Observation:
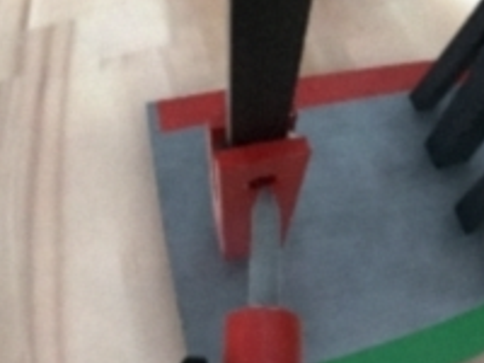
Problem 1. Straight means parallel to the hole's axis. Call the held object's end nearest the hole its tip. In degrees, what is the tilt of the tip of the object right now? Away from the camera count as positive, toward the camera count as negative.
+16°

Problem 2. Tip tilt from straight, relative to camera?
16° away from the camera.

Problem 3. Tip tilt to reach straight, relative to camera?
16° toward the camera.

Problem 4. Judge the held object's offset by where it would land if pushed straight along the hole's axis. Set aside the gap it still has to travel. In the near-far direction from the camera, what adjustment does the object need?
Move it farther from the camera.

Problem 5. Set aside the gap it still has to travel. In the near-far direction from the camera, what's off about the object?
It's too near the camera.

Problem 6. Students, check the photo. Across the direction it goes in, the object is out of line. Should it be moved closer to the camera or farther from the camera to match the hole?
Farther

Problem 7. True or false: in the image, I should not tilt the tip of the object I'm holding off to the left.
False

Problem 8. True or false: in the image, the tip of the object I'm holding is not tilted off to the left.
True

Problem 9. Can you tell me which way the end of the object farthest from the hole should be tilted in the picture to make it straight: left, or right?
Right
